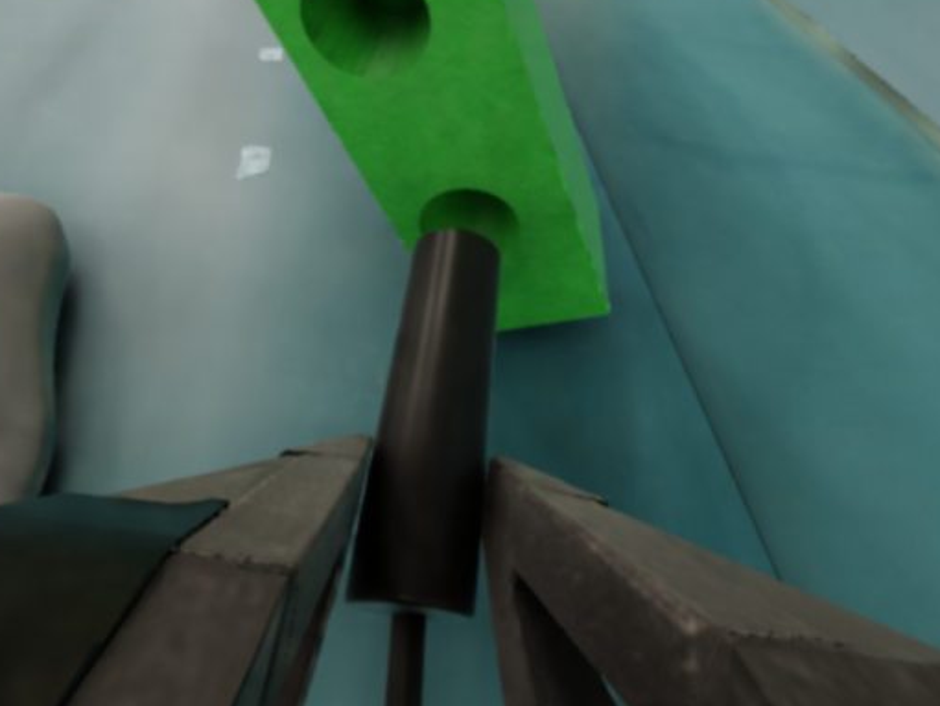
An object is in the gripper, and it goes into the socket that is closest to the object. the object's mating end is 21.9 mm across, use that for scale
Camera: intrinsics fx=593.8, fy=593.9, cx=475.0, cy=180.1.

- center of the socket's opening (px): (469, 227)
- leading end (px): (457, 254)
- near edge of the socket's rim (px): (474, 189)
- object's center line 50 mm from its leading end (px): (427, 470)
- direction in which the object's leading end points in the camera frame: [0.09, -0.74, 0.67]
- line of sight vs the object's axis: 55°
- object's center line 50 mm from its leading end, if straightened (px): (429, 457)
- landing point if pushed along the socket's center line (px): (463, 209)
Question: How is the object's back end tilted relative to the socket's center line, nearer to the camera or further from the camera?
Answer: further
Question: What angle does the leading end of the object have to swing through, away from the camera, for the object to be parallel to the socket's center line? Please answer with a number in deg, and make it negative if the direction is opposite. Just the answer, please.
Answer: 8
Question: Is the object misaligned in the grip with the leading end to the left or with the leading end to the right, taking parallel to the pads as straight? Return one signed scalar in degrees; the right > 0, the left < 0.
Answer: 0
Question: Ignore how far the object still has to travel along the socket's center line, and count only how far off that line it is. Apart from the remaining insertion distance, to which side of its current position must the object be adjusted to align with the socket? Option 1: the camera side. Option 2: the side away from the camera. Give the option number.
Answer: 2
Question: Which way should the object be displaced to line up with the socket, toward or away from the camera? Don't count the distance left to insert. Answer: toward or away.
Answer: away
